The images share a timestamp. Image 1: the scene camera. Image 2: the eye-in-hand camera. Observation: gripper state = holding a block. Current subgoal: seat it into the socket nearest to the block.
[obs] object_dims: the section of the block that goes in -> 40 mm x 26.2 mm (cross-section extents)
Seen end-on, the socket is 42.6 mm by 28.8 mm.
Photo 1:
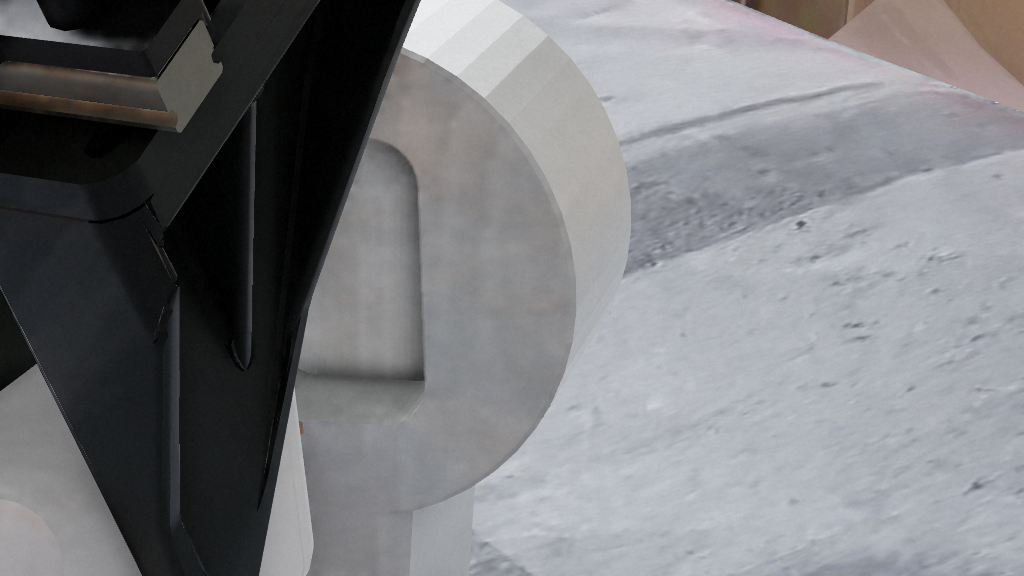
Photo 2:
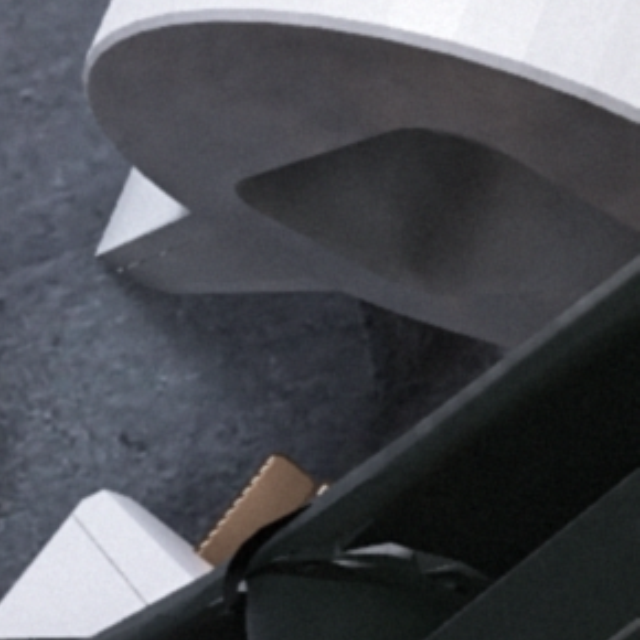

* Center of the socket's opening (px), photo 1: (323, 281)
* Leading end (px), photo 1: (282, 380)
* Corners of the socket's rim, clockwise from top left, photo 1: (218, 131), (416, 140), (426, 428), (235, 414)
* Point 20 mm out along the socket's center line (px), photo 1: (277, 327)
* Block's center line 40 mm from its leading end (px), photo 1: (108, 532)
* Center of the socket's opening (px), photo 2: (428, 226)
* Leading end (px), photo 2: (323, 478)
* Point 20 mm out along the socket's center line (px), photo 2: (352, 416)
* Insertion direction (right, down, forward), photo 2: [0.39, -0.92, 0.09]
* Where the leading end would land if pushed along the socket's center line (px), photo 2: (418, 241)
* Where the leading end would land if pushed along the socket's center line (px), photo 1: (341, 316)
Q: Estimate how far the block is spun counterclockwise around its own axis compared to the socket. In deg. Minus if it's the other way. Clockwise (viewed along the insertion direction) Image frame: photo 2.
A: 0
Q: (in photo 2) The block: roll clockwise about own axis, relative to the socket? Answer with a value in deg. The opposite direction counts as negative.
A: 0
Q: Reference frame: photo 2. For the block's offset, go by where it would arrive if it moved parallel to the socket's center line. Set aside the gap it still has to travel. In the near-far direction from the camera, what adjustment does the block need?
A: Move it nearer the camera.
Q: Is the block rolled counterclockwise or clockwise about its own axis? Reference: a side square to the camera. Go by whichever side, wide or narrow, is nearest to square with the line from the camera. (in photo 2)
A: Clockwise
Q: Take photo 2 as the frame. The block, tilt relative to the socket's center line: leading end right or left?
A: Right
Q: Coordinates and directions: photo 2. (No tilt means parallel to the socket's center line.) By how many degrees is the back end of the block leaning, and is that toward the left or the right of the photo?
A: 16°, toward the left.
